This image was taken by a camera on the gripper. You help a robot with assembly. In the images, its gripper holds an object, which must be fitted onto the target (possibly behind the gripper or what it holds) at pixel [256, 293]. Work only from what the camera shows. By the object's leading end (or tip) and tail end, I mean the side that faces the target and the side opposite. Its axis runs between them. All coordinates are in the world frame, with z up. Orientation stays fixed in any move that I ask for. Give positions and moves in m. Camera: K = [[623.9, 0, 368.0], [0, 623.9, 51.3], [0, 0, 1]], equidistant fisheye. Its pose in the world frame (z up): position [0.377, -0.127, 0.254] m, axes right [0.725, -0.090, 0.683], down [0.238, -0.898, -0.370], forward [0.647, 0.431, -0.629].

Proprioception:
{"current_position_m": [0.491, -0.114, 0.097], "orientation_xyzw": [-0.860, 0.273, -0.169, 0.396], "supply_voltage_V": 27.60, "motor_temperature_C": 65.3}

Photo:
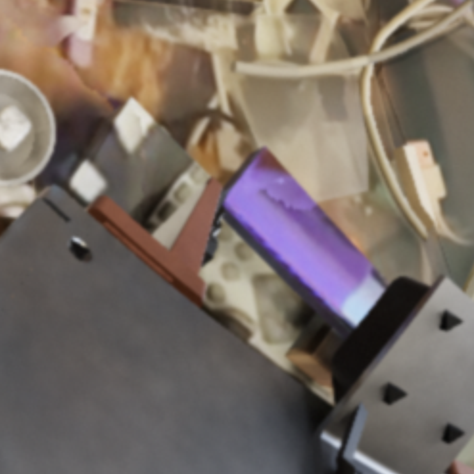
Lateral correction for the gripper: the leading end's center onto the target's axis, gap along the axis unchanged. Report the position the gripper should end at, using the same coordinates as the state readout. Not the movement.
[0.489, -0.125, 0.097]

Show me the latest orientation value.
[-0.860, 0.273, -0.169, 0.396]
